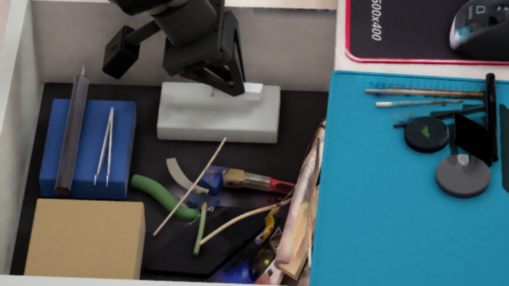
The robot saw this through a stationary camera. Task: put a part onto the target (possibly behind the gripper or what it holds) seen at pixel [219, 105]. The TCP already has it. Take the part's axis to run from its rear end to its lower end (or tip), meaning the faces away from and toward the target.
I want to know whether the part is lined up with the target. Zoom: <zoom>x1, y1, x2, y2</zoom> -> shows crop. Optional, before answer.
<zoom>110, 0, 370, 260</zoom>
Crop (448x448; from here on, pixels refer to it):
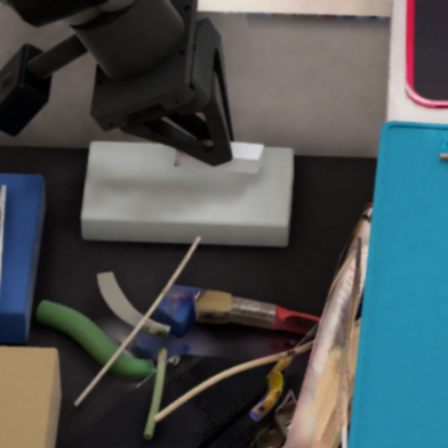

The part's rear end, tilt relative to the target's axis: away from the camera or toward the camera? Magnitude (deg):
Toward, 1°

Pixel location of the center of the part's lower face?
[218, 163]

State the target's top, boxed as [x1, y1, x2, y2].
[80, 139, 293, 224]

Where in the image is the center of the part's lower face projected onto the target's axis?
[187, 160]

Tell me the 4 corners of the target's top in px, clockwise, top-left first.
[90, 139], [293, 146], [287, 224], [80, 216]

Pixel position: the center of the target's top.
[188, 181]

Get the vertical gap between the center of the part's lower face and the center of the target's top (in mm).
19.0 mm

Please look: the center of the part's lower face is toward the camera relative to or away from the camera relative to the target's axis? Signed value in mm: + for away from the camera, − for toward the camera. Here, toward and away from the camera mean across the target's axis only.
-3.4

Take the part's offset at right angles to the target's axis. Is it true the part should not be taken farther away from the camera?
No

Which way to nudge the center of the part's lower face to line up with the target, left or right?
Left

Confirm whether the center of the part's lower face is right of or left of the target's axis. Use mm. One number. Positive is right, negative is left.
19.2

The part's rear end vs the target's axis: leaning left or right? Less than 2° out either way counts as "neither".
Right

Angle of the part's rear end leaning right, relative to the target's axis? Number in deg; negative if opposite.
4

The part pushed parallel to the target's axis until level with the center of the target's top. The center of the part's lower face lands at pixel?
[218, 184]
